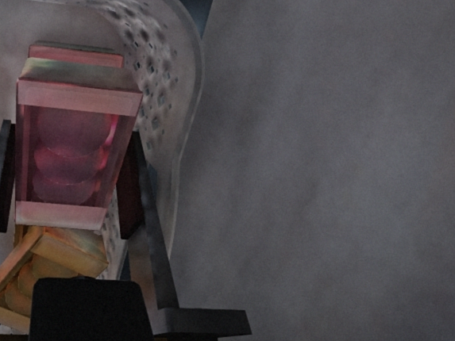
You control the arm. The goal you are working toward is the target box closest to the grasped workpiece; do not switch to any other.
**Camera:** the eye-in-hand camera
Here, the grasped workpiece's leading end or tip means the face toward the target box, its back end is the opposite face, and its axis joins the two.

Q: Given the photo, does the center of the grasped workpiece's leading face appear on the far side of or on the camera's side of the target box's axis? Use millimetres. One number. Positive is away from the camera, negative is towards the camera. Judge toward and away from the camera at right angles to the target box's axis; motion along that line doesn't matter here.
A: 0

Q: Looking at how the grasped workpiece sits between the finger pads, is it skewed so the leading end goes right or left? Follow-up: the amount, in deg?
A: 1 degree right

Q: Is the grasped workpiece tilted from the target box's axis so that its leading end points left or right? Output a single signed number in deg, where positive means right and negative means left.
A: +1

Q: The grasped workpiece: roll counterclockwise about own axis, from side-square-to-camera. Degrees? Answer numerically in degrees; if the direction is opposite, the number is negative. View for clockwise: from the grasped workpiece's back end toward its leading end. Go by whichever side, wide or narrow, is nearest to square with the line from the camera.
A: -6

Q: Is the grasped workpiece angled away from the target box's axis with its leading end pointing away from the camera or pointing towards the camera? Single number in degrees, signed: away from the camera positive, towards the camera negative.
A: -11

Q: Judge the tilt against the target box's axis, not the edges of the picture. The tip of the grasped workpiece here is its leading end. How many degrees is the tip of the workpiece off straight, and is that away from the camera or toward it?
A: 11°, toward the camera
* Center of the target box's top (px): (67, 130)
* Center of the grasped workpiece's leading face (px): (68, 141)
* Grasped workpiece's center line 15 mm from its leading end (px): (67, 160)
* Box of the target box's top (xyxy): [19, 43, 125, 197]
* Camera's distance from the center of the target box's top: 16.8 cm
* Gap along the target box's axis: 14 mm
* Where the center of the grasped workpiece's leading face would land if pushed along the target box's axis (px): (67, 130)
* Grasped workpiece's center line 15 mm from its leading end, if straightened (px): (68, 155)
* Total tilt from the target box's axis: 11 degrees
